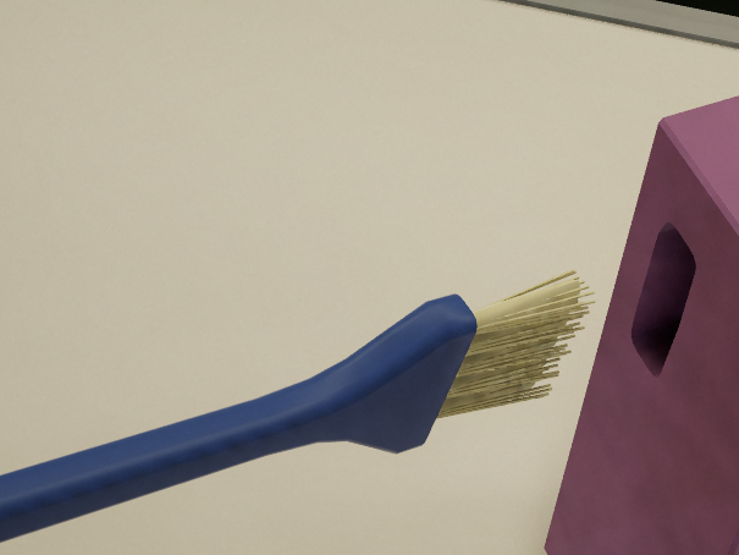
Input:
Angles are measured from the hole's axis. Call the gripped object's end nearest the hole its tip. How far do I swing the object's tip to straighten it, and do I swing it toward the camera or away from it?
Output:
14°, toward the camera

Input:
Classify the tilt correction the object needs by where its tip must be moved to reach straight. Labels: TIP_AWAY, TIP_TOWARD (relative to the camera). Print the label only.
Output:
TIP_TOWARD

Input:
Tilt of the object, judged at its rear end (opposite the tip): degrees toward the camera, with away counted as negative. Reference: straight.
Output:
14°

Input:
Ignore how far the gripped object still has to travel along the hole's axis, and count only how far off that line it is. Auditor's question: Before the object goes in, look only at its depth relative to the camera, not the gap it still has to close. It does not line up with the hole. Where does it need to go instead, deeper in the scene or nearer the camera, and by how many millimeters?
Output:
Deeper in the scene, 2.8 mm

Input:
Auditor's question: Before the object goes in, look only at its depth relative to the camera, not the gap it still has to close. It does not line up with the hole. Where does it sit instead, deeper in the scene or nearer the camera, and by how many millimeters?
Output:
Nearer the camera, 2.8 mm
